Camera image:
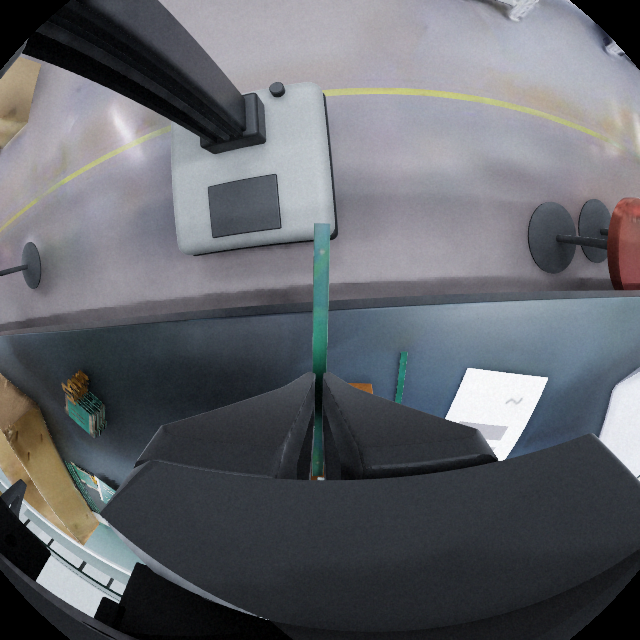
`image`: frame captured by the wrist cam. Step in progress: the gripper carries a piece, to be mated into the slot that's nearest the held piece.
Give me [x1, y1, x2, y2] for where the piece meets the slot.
[270, 420, 370, 520]
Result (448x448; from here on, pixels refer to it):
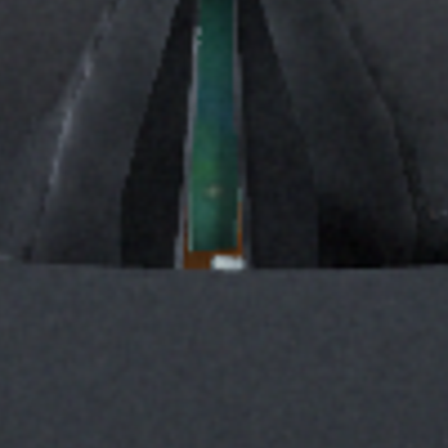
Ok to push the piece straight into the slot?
No. Twist the piece 10.7° clockwise, as seen from its tail end. Shift the piece 3.1 mm right and 2.0 mm toward the camera. Then guide it straight in.
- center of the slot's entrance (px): [241, 264]
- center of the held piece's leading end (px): [212, 246]
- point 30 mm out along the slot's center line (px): [249, 57]
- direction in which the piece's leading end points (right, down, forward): [-0.02, 0.95, 0.31]
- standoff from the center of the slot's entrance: 0.6 mm
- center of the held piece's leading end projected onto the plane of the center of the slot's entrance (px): [212, 250]
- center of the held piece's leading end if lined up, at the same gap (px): [241, 261]
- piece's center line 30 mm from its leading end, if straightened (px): [215, 38]
